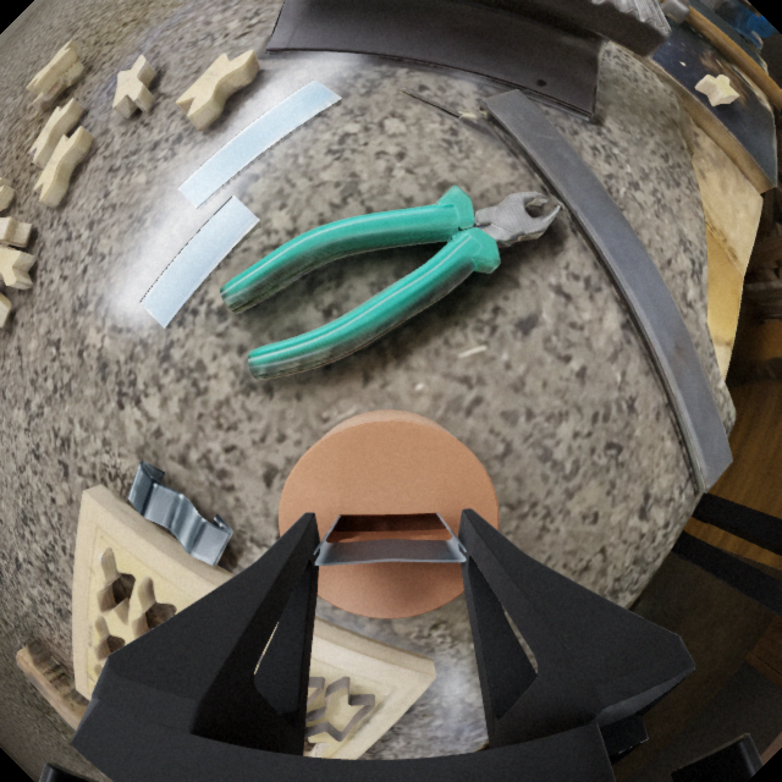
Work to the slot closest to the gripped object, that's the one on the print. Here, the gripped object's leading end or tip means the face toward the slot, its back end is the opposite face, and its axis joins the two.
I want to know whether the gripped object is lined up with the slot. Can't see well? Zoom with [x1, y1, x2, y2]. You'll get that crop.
[240, 410, 490, 660]
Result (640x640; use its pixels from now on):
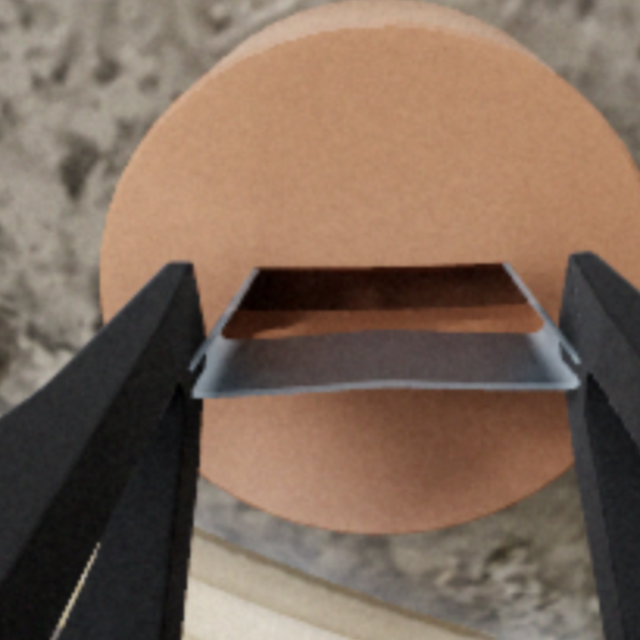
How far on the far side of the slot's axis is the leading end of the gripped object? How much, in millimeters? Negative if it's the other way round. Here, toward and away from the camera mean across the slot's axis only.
-1.8
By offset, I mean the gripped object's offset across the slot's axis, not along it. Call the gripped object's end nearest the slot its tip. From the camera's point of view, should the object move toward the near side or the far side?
Toward the far side.
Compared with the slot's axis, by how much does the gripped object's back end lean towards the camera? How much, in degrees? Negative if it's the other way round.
9.2
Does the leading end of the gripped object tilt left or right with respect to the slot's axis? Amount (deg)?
Left, 0.5°
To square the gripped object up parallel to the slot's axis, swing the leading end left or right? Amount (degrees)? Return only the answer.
Right, 0.5°
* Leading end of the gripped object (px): (381,306)
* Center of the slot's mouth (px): (381,308)
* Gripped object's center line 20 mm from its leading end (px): (383,346)
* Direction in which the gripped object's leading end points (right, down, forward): [-0.02, 0.13, 0.99]
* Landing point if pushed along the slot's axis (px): (381,297)
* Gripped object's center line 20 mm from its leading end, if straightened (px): (382,371)
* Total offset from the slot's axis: 1.8 mm
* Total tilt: 9.3°
